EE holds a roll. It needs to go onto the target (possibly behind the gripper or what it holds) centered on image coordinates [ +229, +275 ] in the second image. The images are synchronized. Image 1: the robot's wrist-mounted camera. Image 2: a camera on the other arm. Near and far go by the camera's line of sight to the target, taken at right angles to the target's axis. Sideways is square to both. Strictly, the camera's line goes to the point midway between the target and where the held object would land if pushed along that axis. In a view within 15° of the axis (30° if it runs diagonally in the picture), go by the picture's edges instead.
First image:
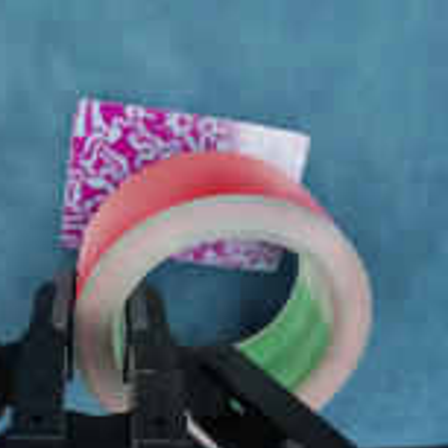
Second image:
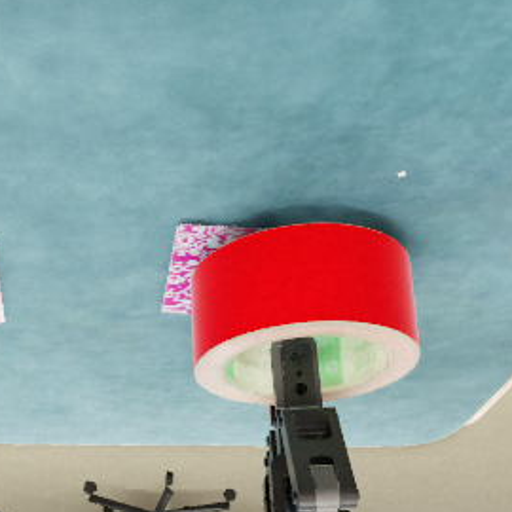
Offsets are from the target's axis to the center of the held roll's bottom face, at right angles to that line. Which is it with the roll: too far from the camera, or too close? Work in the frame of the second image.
Too close to the camera, 8 mm.
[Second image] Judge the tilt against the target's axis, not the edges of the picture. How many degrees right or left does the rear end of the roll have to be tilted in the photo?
2° left.
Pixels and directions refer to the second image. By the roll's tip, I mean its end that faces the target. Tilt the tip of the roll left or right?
Right
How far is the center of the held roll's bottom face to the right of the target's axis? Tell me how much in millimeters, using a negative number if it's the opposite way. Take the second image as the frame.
+32
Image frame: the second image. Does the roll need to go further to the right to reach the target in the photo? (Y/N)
N
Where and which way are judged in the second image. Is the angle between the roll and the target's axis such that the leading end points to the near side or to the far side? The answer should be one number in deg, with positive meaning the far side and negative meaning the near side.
-1
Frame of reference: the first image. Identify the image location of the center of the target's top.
(184, 190)
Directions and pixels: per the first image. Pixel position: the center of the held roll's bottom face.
(207, 274)
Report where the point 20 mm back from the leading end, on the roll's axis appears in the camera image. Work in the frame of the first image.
(215, 301)
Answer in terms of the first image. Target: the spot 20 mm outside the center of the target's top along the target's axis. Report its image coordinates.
(192, 208)
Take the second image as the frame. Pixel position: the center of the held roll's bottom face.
(298, 278)
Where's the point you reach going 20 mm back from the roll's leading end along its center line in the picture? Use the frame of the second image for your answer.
(301, 318)
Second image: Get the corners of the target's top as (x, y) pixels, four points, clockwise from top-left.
(178, 224), (309, 231), (270, 317), (162, 312)
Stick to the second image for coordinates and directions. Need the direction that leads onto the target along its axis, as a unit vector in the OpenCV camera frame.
[0.02, -0.96, 0.28]
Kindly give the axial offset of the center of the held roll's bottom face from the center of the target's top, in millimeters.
7 mm
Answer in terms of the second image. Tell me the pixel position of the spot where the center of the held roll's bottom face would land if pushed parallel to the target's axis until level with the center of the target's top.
(297, 264)
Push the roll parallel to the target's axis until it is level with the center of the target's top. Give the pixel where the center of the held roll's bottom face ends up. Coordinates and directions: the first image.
(204, 266)
